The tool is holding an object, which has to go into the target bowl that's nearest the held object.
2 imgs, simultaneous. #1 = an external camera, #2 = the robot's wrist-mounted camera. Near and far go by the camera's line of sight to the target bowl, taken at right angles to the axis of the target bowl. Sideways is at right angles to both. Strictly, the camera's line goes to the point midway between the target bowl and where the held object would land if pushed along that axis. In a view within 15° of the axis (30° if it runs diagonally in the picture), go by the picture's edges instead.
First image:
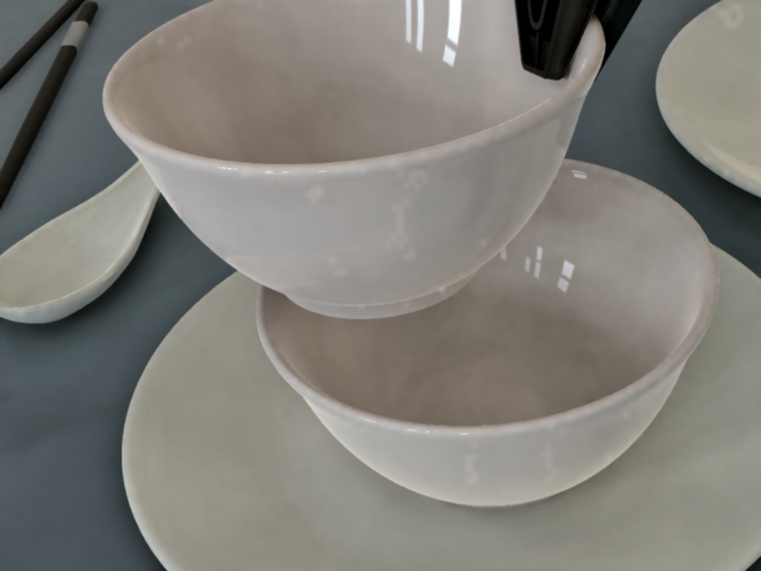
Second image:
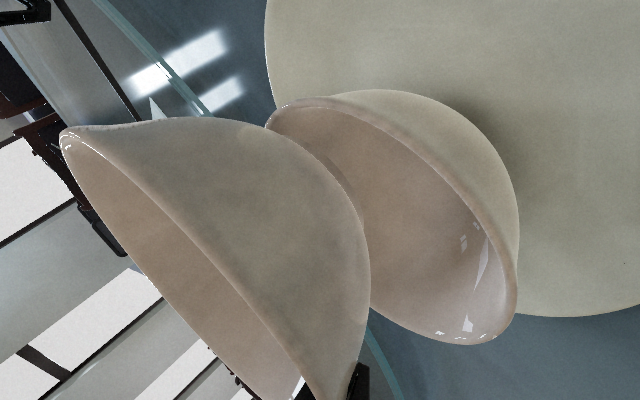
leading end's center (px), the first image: (379, 261)
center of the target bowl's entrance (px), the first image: (482, 275)
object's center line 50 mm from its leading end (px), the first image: (353, 71)
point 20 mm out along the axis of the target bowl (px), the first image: (475, 207)
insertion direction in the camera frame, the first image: [0.13, 0.79, 0.59]
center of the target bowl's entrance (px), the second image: (362, 234)
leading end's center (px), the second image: (308, 194)
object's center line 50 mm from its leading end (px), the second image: (201, 287)
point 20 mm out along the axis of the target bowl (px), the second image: (327, 270)
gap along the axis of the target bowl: 5.4 mm
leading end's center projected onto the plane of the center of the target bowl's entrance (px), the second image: (318, 186)
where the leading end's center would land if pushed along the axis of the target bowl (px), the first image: (381, 279)

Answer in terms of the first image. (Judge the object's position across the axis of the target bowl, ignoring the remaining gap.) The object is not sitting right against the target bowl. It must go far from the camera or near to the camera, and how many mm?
Near to the camera, by 3.7 mm.

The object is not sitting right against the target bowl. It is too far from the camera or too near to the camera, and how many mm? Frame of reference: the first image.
Too far from the camera, by 3.7 mm.

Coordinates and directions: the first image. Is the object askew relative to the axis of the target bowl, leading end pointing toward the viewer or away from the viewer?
toward

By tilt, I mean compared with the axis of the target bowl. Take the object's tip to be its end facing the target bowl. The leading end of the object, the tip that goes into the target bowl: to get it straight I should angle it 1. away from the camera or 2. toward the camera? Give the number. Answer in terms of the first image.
1

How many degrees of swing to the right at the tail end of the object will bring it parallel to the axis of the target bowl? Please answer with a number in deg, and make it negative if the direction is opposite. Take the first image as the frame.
-1
